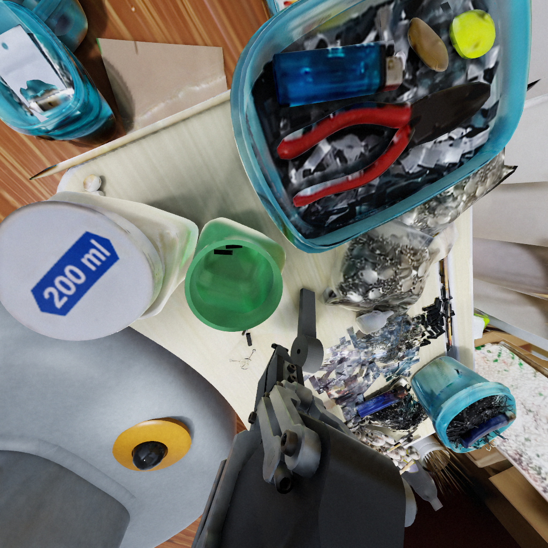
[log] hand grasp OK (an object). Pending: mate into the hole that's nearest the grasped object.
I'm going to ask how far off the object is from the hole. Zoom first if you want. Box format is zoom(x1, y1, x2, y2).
zoom(240, 310, 340, 410)
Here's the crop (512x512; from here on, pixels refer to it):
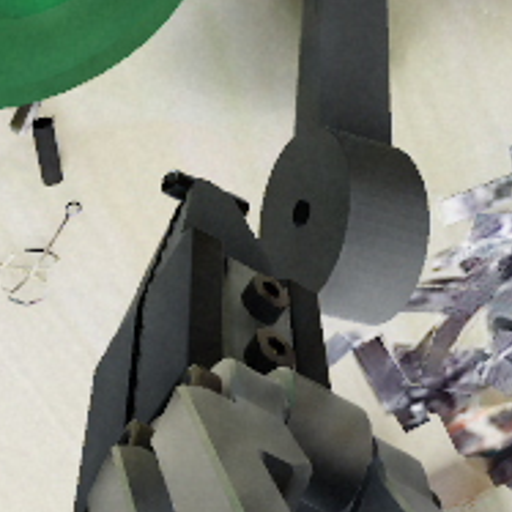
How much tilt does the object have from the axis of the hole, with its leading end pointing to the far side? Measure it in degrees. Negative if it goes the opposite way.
3
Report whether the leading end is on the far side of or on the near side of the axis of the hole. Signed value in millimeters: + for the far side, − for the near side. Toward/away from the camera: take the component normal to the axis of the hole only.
-8
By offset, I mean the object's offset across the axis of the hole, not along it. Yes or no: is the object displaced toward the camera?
Yes
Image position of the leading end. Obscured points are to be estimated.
(240, 211)
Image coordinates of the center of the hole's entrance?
(301, 213)
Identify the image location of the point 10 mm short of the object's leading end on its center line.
(192, 191)
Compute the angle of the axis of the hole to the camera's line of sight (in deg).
60°
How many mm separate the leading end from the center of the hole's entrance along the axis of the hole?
16 mm
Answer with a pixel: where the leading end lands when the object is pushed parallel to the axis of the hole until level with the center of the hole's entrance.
(321, 231)
